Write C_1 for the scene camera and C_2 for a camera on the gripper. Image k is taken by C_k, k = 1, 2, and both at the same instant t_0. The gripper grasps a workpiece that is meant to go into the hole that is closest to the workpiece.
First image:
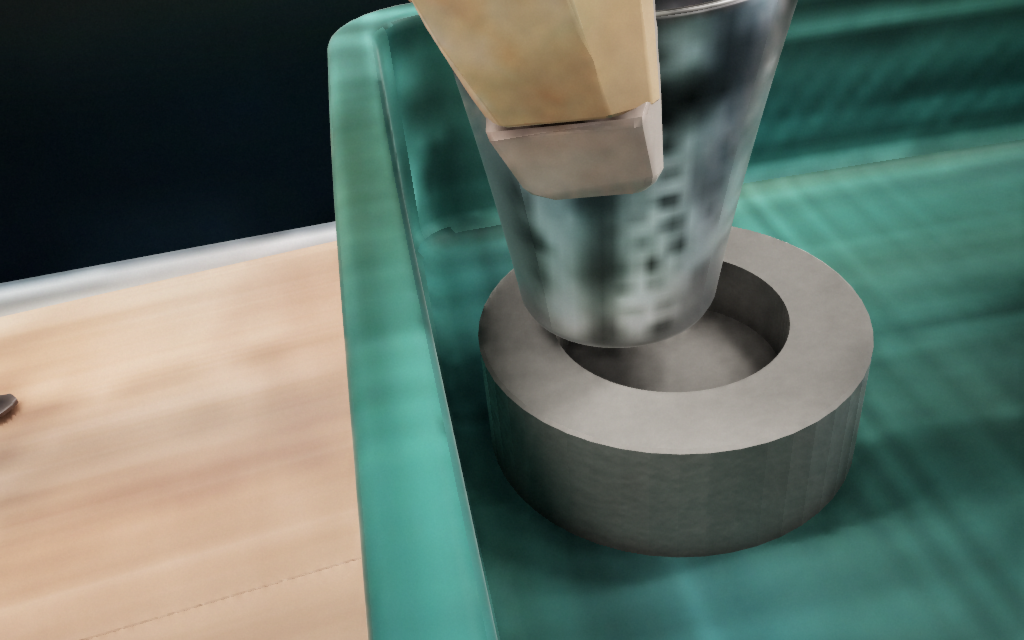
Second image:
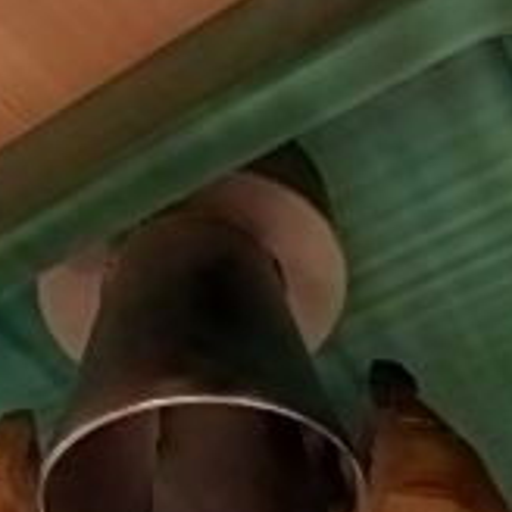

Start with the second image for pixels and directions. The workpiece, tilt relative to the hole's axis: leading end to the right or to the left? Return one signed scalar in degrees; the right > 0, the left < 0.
+0.6
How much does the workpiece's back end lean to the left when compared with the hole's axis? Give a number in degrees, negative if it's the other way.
+0.6
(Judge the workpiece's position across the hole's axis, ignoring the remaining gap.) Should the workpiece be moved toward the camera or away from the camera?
away from the camera
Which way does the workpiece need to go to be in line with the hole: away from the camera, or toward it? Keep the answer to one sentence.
It needs to go away from the camera.
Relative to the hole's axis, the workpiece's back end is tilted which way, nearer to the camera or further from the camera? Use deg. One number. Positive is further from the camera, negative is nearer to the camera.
+0.2
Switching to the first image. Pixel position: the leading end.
[617, 293]
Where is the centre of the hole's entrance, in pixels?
[669, 316]
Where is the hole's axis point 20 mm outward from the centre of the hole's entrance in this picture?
[670, 242]
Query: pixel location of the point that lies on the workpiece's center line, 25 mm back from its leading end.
[615, 199]
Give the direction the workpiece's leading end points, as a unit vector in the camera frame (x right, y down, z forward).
[0.08, 0.80, 0.60]
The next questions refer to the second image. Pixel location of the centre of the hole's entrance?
[193, 297]
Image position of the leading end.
[192, 274]
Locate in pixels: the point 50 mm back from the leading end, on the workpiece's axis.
[197, 411]
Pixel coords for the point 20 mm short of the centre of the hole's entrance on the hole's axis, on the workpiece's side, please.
[195, 345]
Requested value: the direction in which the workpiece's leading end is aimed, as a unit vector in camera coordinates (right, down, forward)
[-0.03, -0.69, 0.72]
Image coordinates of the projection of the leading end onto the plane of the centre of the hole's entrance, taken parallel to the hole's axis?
[191, 264]
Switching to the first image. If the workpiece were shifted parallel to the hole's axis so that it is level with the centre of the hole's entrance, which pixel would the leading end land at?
[617, 309]
